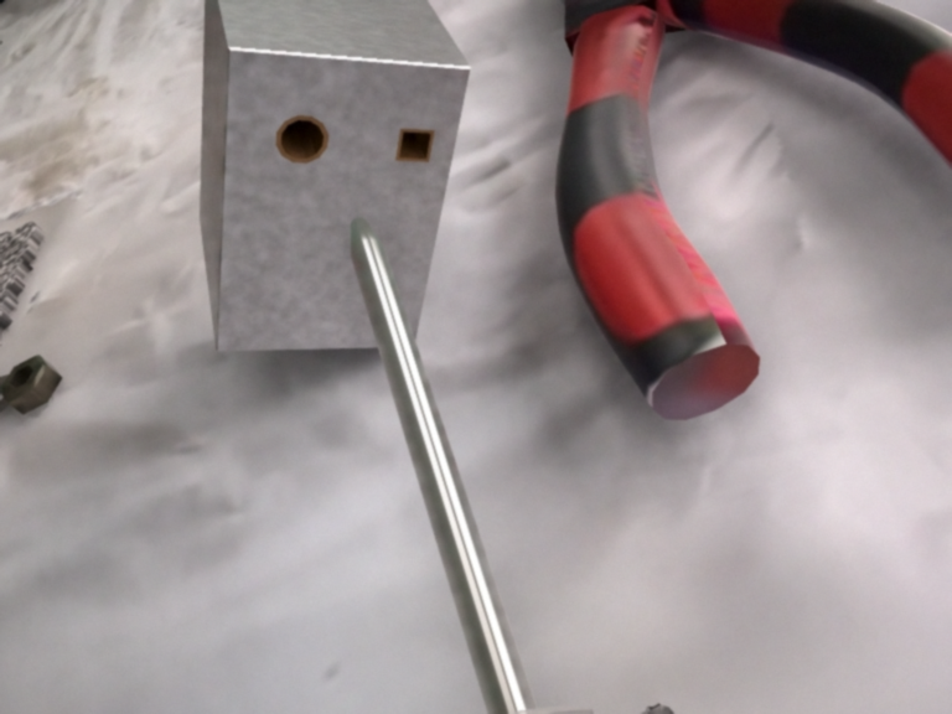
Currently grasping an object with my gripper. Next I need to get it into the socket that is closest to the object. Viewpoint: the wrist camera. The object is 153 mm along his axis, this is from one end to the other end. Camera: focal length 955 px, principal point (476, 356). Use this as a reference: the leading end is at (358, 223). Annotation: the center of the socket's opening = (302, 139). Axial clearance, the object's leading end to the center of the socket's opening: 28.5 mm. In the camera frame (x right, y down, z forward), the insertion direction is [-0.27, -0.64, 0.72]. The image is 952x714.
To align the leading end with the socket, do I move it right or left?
left

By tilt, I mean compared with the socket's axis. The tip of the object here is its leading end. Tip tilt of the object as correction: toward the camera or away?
As correction, the tip should be tilted 10° away from the camera.
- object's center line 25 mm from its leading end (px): (398, 351)
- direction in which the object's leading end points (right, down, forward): [-0.28, -0.75, 0.59]
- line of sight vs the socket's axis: 29 degrees
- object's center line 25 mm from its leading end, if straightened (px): (395, 328)
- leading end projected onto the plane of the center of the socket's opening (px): (326, 132)
